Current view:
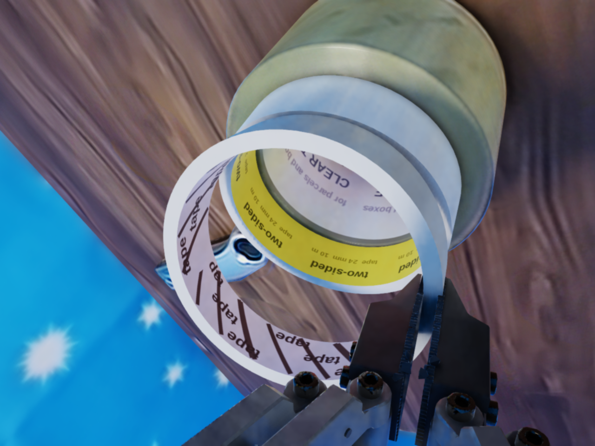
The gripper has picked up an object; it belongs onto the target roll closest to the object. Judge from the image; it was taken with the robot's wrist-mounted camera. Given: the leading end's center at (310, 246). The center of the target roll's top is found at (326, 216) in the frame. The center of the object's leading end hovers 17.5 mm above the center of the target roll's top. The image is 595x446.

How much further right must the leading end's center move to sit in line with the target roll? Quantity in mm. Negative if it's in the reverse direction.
0.5

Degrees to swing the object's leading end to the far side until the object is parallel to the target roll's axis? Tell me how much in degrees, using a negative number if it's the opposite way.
-20

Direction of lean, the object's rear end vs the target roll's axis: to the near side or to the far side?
Near side

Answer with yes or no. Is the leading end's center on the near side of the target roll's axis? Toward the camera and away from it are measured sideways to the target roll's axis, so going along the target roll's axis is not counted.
Yes

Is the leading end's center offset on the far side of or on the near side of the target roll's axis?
Near side

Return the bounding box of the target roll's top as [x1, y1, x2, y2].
[218, 109, 450, 294]

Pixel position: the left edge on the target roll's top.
(218, 164)

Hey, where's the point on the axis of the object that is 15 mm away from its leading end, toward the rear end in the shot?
(296, 265)

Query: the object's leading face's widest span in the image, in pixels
264

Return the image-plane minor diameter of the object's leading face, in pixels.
224

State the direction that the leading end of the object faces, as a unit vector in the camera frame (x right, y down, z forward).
[0.34, -0.39, 0.86]

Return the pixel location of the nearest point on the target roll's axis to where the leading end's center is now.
(311, 248)

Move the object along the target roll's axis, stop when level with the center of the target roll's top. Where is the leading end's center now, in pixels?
(326, 214)
